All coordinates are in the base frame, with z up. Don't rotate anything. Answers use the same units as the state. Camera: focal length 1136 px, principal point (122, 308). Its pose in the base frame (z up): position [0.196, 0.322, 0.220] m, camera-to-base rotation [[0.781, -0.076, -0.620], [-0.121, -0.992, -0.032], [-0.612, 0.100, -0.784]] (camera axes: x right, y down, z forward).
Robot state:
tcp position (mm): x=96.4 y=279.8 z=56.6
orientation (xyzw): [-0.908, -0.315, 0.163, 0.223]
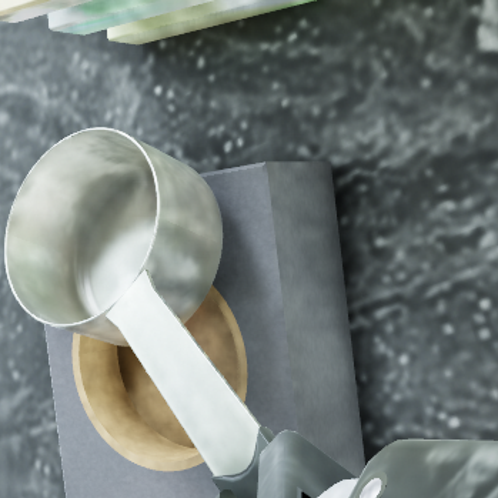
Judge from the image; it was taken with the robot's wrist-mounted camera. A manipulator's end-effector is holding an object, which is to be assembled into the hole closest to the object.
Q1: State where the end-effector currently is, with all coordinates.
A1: x=96.4 y=279.8 z=56.6
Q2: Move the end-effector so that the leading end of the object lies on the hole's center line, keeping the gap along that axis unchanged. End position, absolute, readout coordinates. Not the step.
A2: x=87.7 y=254.7 z=56.6
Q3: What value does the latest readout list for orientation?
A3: [-0.908, -0.315, 0.163, 0.223]
